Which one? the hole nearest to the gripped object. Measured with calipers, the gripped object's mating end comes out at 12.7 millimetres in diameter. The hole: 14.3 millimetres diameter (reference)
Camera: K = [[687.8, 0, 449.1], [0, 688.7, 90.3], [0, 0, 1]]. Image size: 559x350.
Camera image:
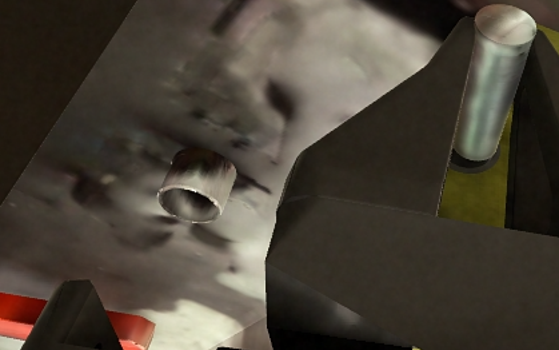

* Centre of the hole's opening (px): (466, 145)
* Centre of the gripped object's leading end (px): (474, 144)
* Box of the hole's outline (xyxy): [439, 124, 493, 167]
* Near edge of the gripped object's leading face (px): (469, 161)
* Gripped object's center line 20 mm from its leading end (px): (488, 90)
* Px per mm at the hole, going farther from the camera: 2.9
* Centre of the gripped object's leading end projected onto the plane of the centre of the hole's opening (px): (472, 149)
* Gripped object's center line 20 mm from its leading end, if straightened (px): (487, 90)
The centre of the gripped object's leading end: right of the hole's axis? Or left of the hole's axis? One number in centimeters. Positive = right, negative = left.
0.17
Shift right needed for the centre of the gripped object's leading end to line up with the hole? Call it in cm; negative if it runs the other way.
-0.17
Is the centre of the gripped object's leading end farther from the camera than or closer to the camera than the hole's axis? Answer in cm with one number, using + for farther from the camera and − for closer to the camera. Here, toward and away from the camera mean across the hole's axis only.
-0.05
